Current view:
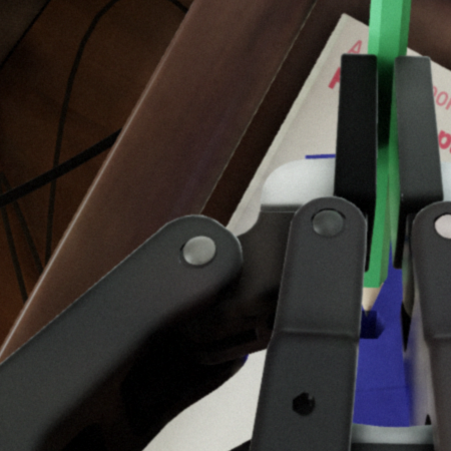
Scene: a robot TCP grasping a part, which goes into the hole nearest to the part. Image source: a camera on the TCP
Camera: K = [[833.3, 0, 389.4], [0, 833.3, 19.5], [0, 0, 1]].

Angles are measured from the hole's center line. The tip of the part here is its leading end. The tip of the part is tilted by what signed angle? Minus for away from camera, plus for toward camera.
+9°

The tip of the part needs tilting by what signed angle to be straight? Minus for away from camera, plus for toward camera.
-9°

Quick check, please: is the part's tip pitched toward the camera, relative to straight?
Yes
